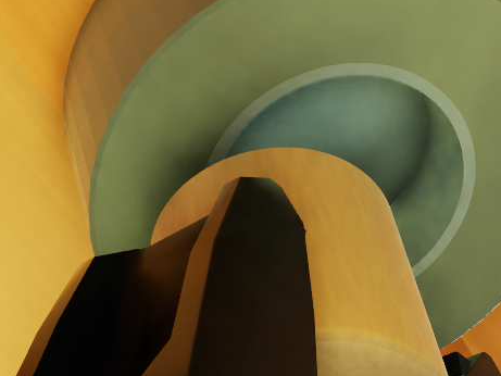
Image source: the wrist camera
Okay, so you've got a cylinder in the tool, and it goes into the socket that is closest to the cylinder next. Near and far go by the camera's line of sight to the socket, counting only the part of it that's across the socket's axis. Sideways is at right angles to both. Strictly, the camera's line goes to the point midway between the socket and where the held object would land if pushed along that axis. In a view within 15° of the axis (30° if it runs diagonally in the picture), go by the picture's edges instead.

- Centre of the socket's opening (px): (338, 193)
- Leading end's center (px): (272, 247)
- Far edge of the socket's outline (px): (385, 285)
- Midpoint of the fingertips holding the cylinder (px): (321, 287)
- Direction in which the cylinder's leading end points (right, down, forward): [-0.08, -0.53, 0.84]
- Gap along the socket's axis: 7.5 mm
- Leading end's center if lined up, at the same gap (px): (358, 226)

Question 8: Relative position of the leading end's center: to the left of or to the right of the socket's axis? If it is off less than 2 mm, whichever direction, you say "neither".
Left

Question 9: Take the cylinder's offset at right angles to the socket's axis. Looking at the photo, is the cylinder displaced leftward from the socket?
Yes

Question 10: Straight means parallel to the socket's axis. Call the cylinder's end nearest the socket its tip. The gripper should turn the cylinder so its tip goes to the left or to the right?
So the tip goes to the left.

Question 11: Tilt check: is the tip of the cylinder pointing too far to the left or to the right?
right
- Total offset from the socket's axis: 10.3 mm
